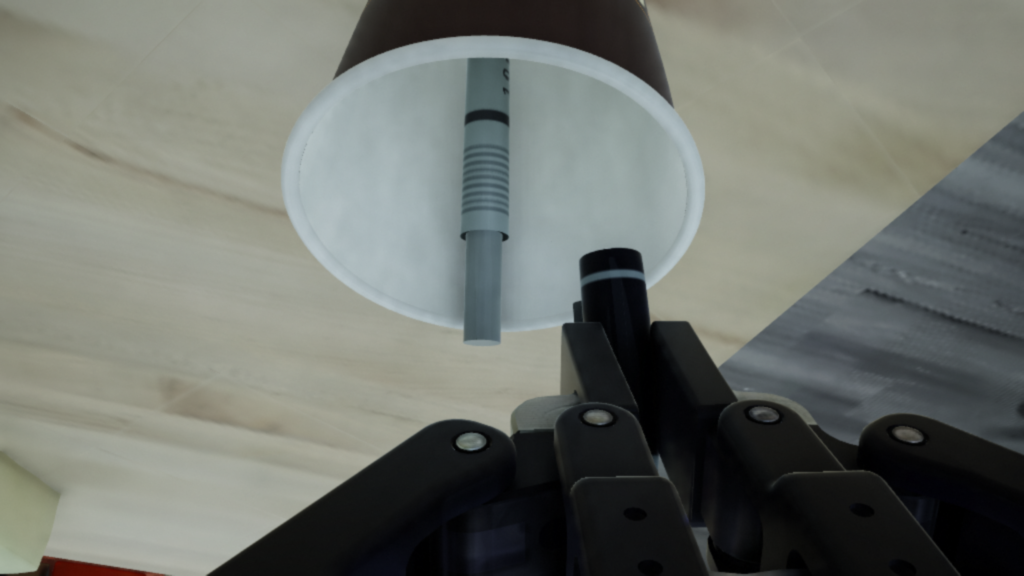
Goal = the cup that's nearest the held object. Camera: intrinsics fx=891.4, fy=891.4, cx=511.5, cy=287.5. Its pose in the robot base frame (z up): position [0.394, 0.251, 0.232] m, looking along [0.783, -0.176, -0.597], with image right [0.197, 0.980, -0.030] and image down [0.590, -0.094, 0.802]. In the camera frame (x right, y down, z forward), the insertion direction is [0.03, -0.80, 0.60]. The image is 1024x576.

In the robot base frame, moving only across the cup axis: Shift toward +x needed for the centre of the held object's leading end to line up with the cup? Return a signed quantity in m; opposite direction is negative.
-0.0031
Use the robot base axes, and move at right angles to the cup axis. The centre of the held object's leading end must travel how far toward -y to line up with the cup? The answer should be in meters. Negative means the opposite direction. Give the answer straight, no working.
+0.0238
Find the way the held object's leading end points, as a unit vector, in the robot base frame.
[-0.36, -0.02, -0.93]
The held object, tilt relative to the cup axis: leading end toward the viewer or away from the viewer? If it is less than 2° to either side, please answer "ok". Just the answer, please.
Toward
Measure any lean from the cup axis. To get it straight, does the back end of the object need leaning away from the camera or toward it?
Toward the camera
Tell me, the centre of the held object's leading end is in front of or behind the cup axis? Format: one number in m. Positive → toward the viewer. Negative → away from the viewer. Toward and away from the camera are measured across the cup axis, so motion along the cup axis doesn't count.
+0.0009
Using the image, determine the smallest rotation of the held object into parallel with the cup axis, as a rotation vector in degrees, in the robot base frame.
[1, -21, 0]
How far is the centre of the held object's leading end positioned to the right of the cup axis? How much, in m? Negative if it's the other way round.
+0.0240
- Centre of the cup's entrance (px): (493, 216)
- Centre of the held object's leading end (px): (610, 257)
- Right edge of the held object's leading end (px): (641, 255)
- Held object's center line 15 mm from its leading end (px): (617, 329)
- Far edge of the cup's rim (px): (501, 327)
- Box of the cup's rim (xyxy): [296, 59, 689, 325]
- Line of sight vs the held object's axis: 72°
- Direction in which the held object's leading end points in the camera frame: [-0.06, -0.96, 0.28]
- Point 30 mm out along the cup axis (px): (486, 335)
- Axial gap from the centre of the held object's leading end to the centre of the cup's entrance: 0.0116 m
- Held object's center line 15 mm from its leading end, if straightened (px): (612, 318)
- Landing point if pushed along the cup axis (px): (608, 214)
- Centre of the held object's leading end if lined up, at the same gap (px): (491, 259)
